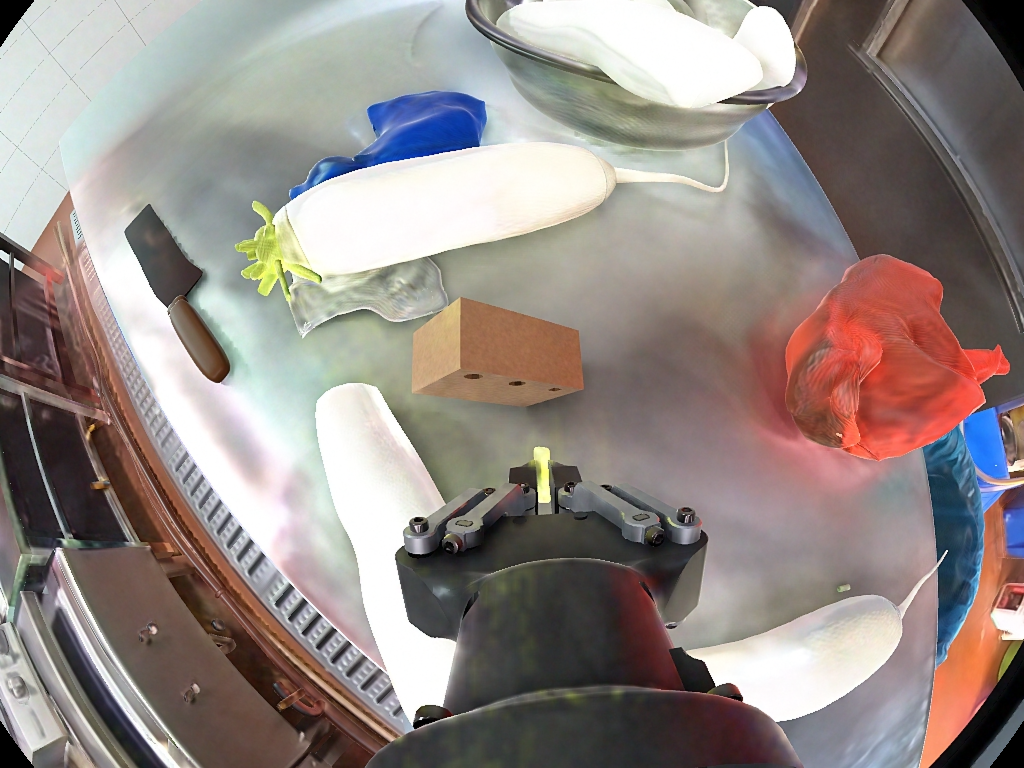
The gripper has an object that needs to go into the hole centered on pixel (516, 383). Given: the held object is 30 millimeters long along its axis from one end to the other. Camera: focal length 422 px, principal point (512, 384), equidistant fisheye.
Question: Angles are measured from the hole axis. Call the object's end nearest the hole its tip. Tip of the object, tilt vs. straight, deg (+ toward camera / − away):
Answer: 12°

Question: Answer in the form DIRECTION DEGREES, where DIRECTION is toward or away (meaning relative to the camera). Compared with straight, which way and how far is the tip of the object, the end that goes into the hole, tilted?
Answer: toward 12

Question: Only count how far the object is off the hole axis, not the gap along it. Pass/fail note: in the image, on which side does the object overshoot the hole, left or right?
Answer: Right

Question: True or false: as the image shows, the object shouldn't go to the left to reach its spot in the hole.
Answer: False

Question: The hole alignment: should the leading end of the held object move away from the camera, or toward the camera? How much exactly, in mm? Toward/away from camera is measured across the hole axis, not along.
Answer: Toward, 14.5 mm

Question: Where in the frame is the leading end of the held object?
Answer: (541, 447)

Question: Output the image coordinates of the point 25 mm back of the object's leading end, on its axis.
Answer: (542, 492)

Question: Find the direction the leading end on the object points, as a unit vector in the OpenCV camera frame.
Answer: [-0.04, -1.00, 0.06]

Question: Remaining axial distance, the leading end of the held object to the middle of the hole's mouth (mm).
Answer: 32.1 mm

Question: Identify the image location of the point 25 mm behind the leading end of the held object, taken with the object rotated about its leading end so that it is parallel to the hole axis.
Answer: (543, 493)

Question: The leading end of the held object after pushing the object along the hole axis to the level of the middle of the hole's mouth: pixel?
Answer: (537, 389)

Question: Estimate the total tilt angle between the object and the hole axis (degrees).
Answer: 12°
